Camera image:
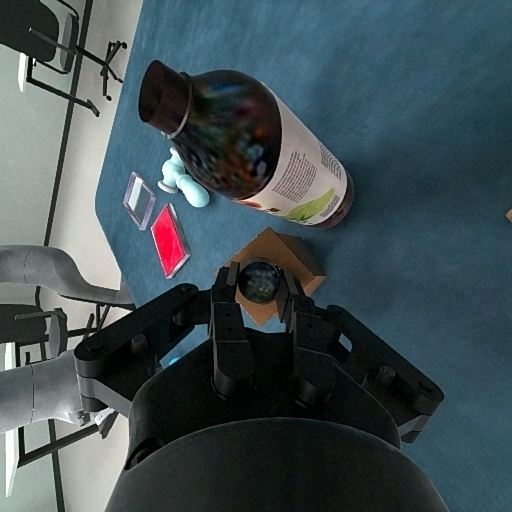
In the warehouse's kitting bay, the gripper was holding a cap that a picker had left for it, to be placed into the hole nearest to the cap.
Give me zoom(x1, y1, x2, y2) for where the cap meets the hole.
zoom(190, 200, 310, 320)
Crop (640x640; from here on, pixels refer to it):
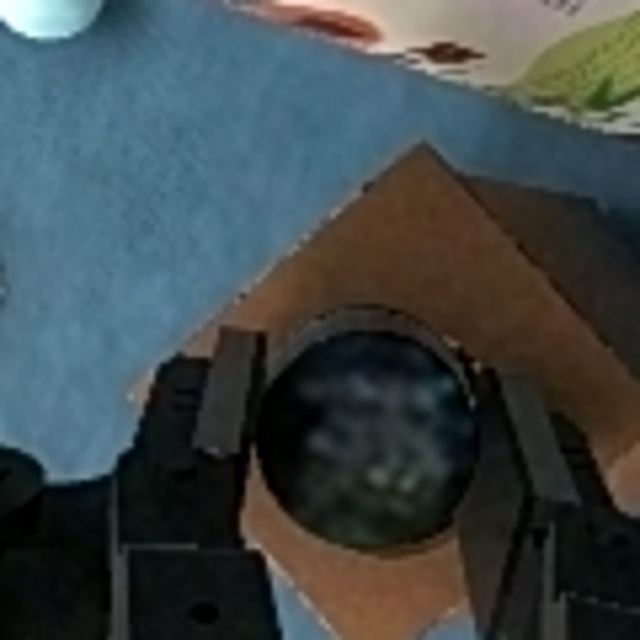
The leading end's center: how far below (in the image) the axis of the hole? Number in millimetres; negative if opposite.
-5
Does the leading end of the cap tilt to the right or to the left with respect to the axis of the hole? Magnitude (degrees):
Left, 3°
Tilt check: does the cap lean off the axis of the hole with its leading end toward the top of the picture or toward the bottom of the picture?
Up
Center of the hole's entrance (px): (391, 439)
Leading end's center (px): (363, 406)
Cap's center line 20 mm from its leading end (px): (368, 449)
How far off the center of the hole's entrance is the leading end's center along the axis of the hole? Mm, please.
Hard to tell from nearly end-on: roughly 0 to 15 mm. A look from the side would help.
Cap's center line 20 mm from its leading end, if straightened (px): (361, 410)
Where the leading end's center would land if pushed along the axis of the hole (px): (363, 405)
